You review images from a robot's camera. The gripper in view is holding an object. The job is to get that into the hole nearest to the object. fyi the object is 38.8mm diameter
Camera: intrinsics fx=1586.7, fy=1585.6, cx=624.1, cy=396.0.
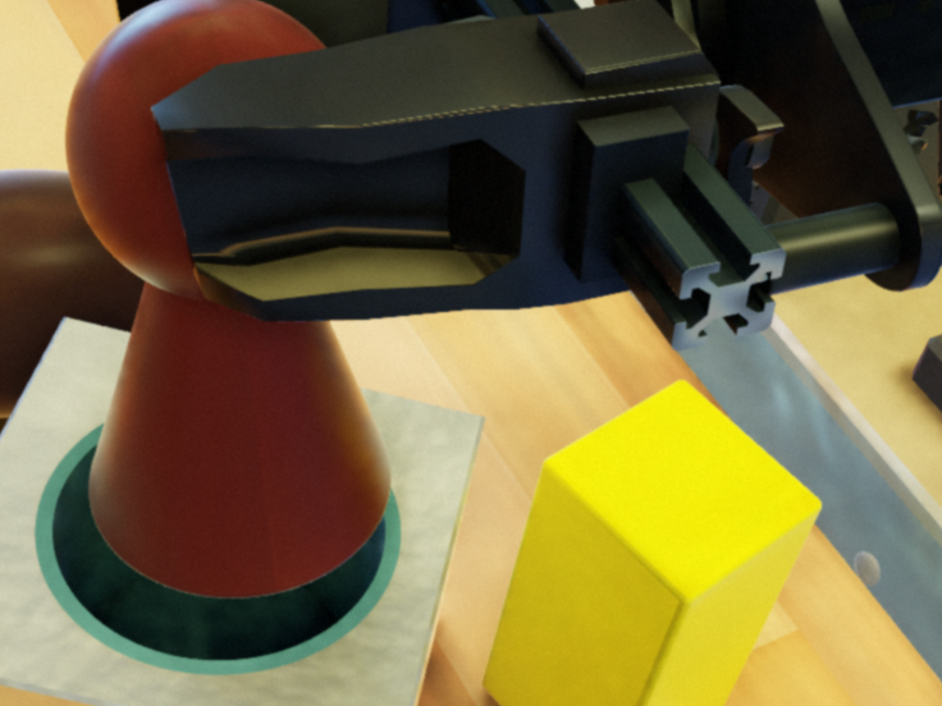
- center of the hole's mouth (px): (223,523)
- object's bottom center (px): (243,481)
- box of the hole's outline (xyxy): [52, 402, 385, 660]
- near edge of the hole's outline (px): (214,660)
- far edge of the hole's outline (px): (231,403)
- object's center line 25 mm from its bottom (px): (233,349)
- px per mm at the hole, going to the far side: 6.0
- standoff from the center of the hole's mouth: 5 mm
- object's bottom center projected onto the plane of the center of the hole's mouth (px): (241,506)
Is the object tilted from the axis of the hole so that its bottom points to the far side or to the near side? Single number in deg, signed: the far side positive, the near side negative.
-1
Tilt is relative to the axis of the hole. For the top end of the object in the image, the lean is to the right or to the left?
left
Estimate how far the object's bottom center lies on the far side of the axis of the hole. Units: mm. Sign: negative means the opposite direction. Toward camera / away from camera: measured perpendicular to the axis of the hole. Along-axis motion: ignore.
3
